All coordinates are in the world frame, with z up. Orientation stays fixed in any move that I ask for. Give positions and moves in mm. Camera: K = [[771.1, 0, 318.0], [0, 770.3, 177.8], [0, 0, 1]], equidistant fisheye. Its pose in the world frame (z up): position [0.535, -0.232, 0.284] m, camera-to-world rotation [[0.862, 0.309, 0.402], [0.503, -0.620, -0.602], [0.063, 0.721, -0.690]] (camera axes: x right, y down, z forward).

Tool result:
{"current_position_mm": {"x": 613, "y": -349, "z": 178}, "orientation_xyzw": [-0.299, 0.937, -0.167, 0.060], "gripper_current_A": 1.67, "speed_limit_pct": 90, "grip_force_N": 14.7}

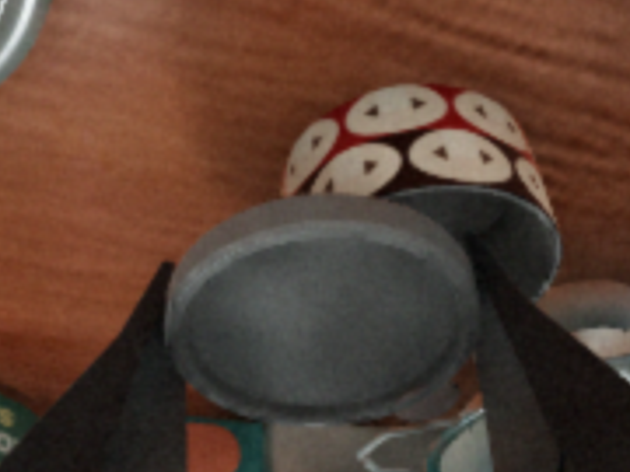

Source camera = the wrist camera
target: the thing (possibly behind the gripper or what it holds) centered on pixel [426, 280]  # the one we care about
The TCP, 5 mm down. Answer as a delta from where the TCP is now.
{"x": 0, "y": 0, "z": -5}
